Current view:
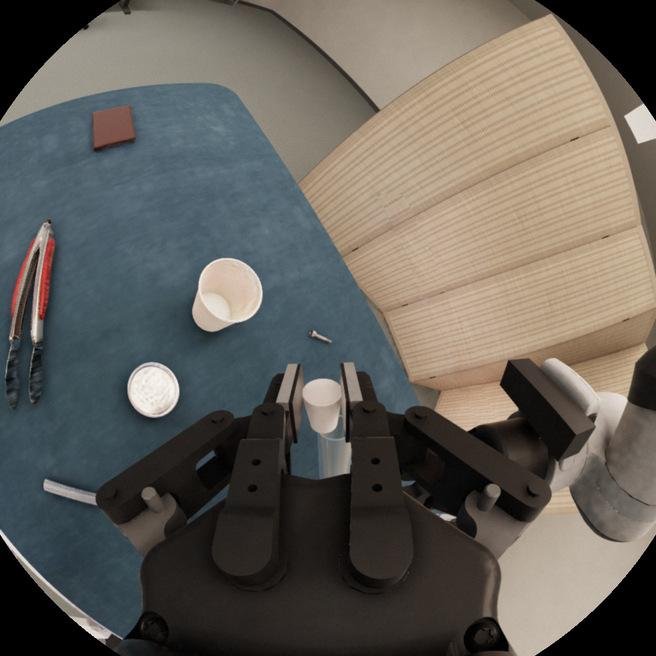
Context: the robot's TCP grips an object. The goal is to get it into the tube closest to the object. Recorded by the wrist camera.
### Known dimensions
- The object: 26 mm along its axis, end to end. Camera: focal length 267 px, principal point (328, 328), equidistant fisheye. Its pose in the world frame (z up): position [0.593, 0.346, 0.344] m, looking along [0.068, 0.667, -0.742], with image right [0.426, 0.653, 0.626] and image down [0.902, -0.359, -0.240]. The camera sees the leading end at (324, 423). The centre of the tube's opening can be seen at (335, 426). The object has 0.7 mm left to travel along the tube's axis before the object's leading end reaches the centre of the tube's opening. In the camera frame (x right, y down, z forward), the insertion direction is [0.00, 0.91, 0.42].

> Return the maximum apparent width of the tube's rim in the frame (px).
33 px
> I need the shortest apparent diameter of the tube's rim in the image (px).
23 px
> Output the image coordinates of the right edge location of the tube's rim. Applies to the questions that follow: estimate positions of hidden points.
(351, 426)
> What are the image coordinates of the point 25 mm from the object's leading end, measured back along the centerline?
(322, 392)
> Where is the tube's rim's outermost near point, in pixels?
(335, 438)
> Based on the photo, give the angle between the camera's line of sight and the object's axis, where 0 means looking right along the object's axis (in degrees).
40 deg
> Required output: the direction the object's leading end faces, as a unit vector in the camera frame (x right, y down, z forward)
[0.02, 0.87, 0.50]
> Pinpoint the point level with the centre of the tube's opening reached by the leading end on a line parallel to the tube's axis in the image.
(324, 424)
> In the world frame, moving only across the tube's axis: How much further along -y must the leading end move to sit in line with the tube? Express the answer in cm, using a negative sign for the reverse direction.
-0.33
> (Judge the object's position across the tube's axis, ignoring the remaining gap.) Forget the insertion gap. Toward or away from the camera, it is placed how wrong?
Too far away from the camera
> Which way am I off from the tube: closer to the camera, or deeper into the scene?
Deeper into the scene.
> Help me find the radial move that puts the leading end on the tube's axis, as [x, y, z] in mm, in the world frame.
[3.2, 3.3, 4.9]
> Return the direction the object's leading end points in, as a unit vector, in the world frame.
[0.83, 0.04, -0.56]
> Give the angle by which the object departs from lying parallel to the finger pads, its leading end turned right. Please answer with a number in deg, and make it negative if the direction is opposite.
0
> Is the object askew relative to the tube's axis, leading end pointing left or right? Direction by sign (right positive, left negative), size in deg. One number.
1
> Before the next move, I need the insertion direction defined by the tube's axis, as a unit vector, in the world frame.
[0.85, -0.04, -0.53]
